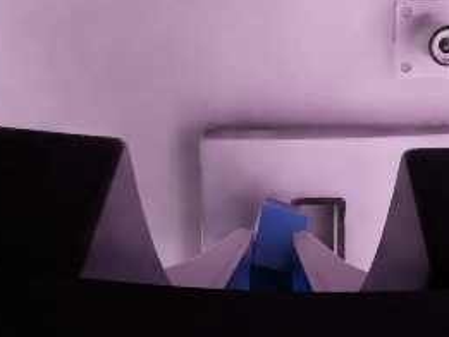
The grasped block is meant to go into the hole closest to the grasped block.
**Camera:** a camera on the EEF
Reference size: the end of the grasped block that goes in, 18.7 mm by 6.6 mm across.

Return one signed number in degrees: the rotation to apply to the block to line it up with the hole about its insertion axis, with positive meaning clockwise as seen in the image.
-16

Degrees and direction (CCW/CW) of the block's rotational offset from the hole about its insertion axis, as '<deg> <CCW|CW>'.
16 CW

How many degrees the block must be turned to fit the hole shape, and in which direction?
16° counterclockwise

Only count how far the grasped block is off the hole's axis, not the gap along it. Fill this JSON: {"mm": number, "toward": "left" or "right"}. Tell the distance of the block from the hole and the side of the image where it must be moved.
{"mm": 9.7, "toward": "right"}

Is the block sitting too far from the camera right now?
No

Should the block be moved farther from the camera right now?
Yes
